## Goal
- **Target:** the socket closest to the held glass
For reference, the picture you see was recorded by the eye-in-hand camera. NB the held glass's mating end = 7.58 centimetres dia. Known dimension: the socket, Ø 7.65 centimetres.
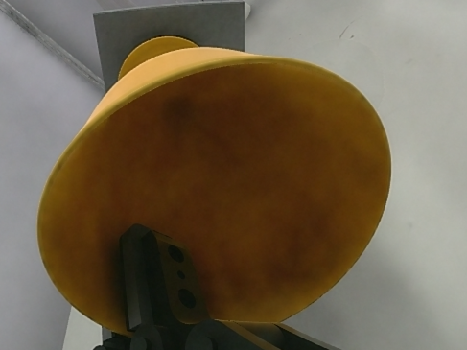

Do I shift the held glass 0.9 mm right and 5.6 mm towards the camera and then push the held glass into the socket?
No. That move goes the wrong way. Swing the held glass's back end 5° left and 11° away from the camera, pivoting on its leading end. Move the held glass 0.9 mm right and 5.6 mm away from the camera. Then push it straight in.
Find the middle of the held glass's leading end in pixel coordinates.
[168, 87]
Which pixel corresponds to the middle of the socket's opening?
[169, 77]
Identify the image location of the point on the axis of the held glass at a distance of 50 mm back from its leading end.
[175, 105]
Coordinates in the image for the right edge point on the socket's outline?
[213, 78]
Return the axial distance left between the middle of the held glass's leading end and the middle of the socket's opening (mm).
34.0 mm
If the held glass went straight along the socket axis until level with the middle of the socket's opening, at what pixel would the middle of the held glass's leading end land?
[168, 71]
